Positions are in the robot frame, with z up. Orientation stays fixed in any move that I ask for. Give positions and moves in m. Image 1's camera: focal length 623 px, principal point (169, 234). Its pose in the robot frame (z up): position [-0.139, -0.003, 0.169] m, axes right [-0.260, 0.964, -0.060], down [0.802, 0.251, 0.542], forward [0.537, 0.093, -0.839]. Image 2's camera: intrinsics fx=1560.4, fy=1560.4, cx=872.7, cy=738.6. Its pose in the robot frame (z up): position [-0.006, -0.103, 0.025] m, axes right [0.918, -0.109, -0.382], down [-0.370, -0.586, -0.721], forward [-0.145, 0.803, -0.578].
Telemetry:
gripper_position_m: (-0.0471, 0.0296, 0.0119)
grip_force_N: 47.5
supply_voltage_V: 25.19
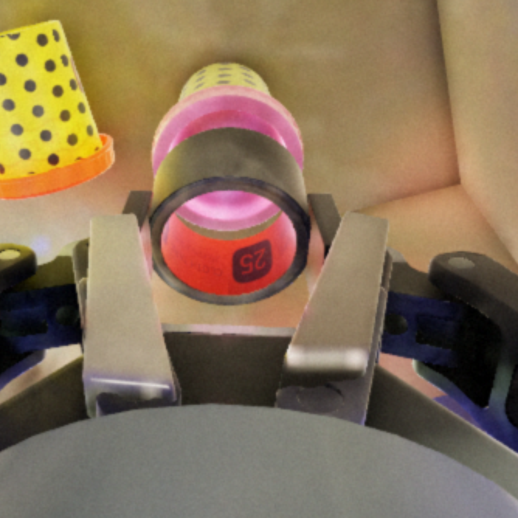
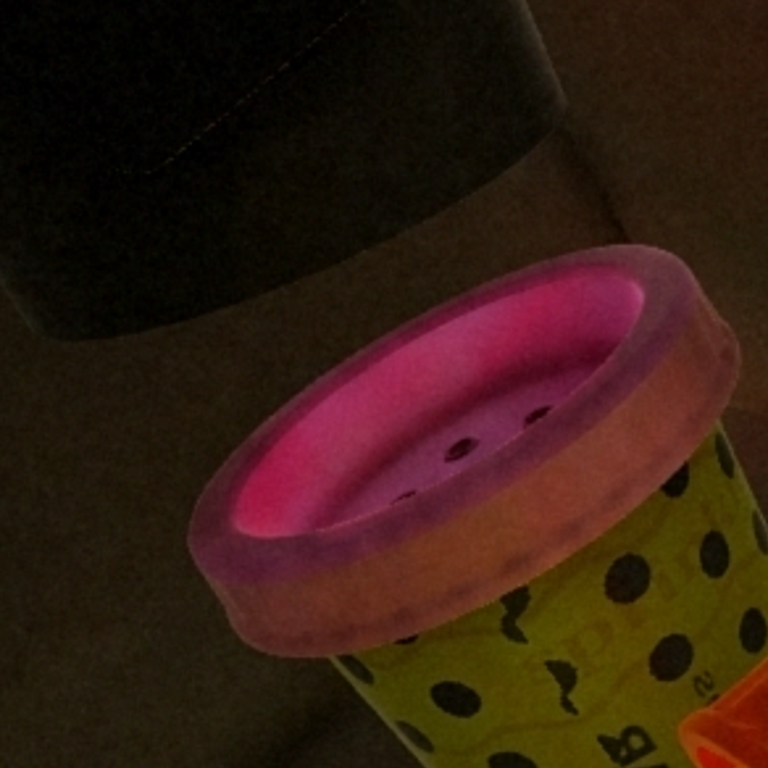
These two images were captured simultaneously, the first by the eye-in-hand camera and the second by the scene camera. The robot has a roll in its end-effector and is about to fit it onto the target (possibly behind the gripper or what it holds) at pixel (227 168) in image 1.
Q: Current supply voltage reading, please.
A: 25.19 V

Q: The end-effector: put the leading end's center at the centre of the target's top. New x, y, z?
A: (-0.0464, 0.0299, -0.0058)

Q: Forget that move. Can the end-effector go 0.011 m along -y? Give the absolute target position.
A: (-0.0471, 0.0186, 0.0119)
